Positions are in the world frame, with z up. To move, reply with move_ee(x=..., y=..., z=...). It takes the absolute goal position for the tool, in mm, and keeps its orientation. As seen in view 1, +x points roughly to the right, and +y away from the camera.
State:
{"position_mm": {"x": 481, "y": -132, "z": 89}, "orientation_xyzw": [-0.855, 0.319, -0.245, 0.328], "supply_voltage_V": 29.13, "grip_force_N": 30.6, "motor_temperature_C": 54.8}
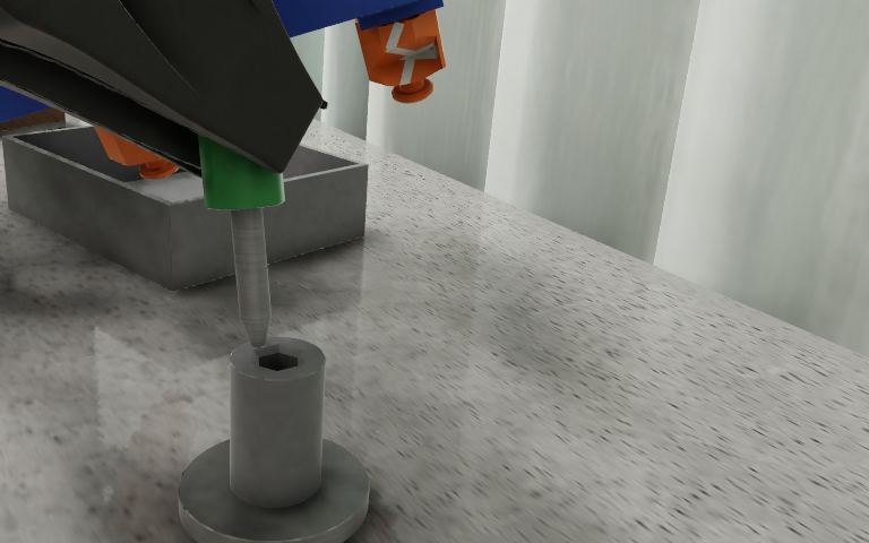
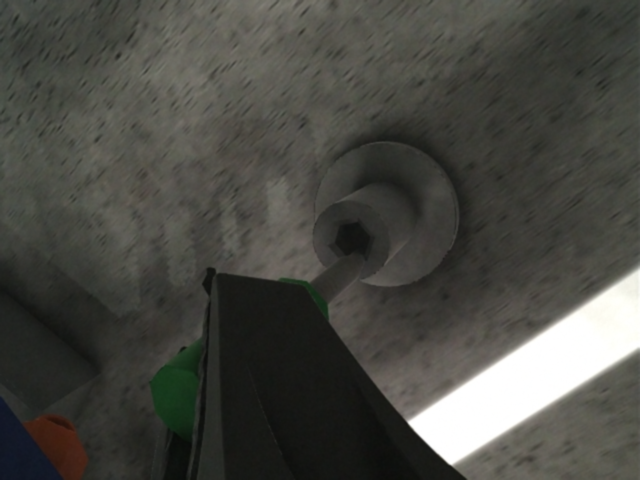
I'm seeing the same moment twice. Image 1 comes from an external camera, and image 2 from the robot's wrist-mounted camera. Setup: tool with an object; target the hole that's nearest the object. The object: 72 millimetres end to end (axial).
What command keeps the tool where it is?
move_ee(x=481, y=-132, z=89)

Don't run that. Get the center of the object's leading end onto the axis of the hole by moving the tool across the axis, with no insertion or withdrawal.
move_ee(x=485, y=-129, z=89)
